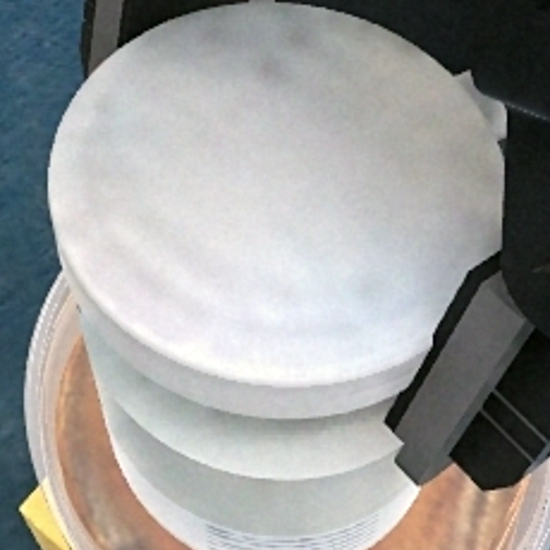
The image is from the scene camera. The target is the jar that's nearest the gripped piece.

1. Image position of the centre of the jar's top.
(268, 283)

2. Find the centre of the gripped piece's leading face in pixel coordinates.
(267, 213)

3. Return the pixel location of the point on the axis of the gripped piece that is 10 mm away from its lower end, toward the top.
(270, 168)

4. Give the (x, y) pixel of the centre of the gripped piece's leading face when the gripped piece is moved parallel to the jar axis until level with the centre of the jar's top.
(266, 241)

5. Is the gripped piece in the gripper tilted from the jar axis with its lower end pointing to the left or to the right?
left

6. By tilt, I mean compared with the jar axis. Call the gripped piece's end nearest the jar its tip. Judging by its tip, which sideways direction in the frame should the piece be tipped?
Right

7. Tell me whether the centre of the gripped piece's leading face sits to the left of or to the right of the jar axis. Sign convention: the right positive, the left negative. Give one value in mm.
-0.3

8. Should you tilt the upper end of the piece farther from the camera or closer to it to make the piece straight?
closer

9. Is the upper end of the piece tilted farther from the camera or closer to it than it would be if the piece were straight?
farther

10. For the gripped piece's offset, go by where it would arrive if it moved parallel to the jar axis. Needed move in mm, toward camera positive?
5.7 mm

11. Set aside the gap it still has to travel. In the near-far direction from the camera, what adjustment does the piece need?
Move it nearer the camera.
